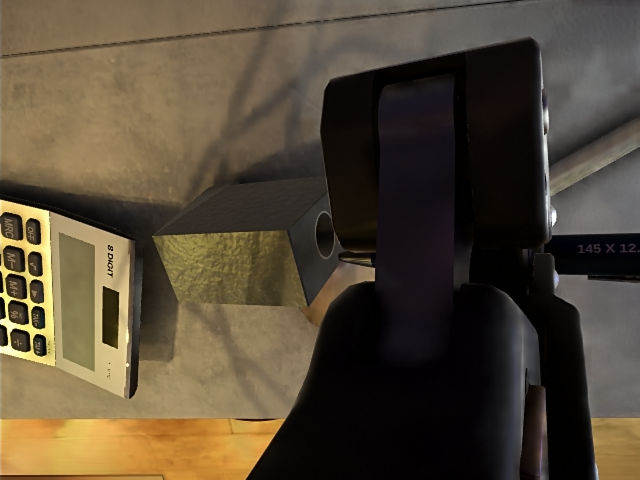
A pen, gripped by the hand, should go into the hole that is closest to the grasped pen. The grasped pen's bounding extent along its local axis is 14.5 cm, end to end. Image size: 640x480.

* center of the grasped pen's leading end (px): x=339, y=256
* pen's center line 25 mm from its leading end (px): x=404, y=256
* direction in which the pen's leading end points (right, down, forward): [-0.89, 0.03, 0.45]
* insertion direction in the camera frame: [-0.90, 0.03, 0.44]
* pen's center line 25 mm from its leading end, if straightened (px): x=404, y=255
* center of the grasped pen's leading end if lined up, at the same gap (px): x=336, y=234
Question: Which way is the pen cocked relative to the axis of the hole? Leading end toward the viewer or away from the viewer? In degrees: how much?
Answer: away, 1°
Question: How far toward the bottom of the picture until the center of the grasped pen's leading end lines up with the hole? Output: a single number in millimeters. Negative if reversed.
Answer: -8.4
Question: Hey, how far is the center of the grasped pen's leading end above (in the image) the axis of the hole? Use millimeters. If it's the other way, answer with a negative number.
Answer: -8.4
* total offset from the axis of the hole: 8.7 mm
